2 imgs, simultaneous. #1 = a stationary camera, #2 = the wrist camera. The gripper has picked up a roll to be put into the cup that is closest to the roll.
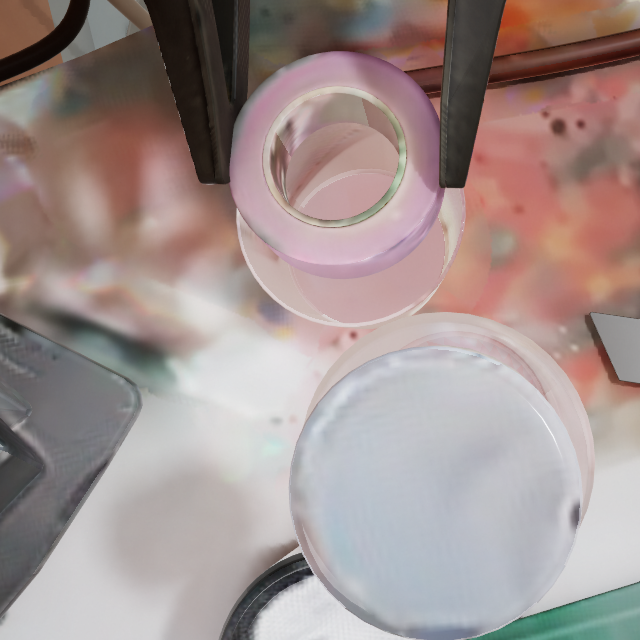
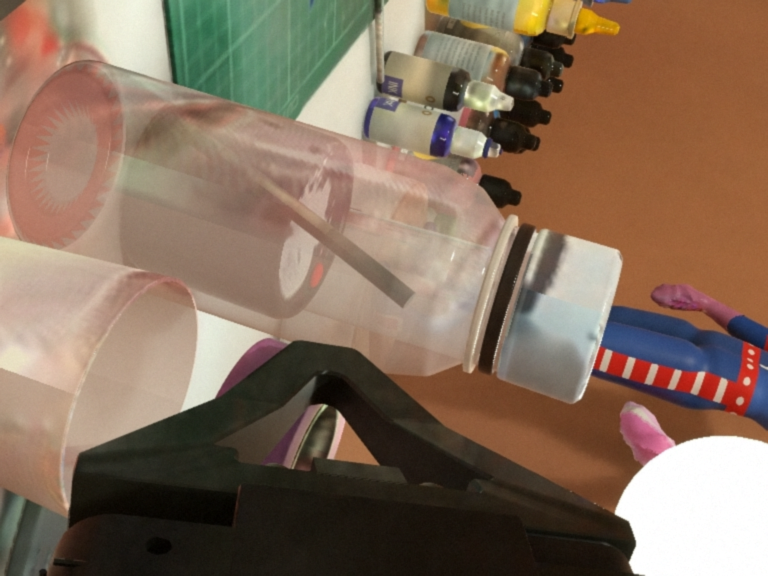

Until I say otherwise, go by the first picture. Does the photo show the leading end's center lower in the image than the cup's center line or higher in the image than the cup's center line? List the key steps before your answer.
Leading end at (344, 180), cup at (348, 212)
Gap along the axis ≈ 24.0 mm
Pushed straight in, it lands at (354, 204)
Its miss has a component of 7.5 px toward the top of the picture
Scale that way ≈ 4.14 px/mm
Offset = 7.5 / 4.14 = 1.8 mm
So: higher
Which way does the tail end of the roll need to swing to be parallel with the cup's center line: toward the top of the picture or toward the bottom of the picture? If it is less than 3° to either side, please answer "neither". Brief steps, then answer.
Leading end at (344, 180)
10 mm back along its center line: (338, 166)
If it were straight, that would be at (338, 168)
The difference has a component of 1.7 px toward the top of the picture
At about 4.9 px/mm, that's 1.7 / 4.9 = 0.3 mm
Its tail end leans asin(0.3 / 10) = 2° that way, so its leading end points toward the bottom of the picture
So: neither
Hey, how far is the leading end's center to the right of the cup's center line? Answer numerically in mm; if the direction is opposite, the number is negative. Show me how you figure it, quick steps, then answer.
Leading end at (344, 180), cup at (348, 212)
Gap along the axis ≈ 24.0 mm
Pushed straight in, it lands at (354, 204)
Its miss has a component of 6.1 px right
Scale that way ≈ 4.19 px/mm
Offset = 6.1 / 4.19 = 1.5 mm
So: +1.5
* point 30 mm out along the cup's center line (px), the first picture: (334, 182)
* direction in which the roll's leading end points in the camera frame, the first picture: [0.15, 0.12, 0.98]
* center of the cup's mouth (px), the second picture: (137, 400)
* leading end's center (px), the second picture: (235, 434)
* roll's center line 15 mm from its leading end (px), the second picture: (301, 460)
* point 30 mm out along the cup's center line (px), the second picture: (265, 444)
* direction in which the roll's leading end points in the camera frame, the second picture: [-0.93, -0.31, 0.21]
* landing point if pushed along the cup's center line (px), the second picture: (132, 399)
